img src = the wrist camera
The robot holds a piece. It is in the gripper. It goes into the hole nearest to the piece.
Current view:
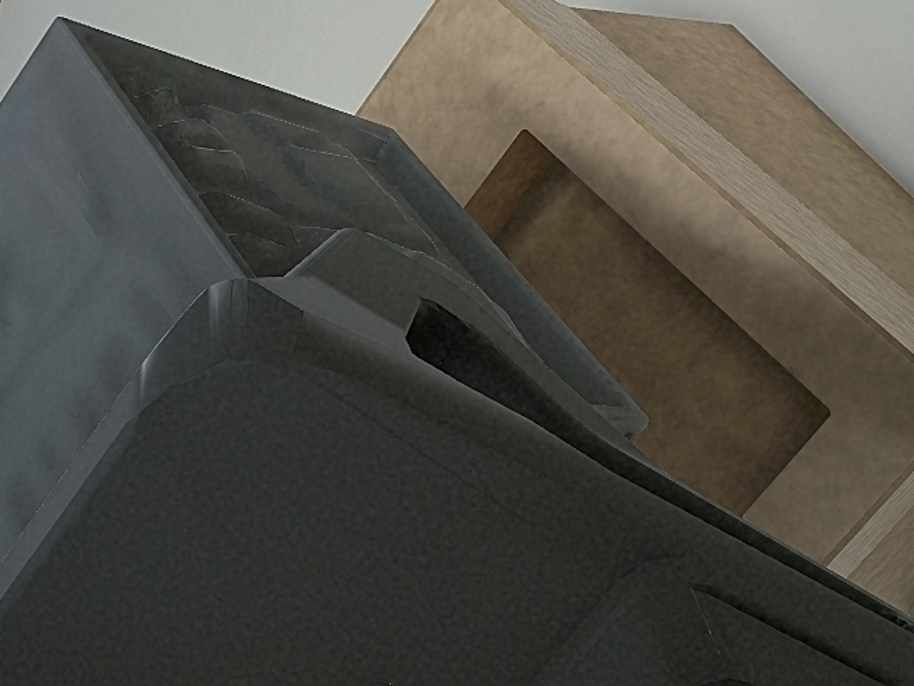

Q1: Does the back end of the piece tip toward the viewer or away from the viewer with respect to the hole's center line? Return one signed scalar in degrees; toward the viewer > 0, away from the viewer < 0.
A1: -4
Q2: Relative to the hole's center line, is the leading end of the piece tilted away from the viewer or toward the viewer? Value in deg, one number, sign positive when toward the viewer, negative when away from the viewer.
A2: 4
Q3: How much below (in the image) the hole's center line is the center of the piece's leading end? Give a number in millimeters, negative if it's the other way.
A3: -2.5
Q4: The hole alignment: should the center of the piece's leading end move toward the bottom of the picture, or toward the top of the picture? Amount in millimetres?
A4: 2.5 mm down
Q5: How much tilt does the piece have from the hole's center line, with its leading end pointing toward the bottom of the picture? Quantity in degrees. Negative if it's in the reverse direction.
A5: 7
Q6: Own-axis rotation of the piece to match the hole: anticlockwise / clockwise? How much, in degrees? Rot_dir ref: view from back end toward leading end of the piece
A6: 1 deg anticlockwise
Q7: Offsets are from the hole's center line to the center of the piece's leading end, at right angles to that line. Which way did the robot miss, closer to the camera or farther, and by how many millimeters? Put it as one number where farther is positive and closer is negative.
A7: +8.0 mm
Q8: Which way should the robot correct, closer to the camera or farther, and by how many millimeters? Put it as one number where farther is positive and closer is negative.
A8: -8.0 mm
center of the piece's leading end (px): x=382, y=422
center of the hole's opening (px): x=540, y=417
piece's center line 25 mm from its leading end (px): x=238, y=413
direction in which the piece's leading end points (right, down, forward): [0.57, 0.20, 0.80]
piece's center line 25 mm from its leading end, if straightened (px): x=253, y=440
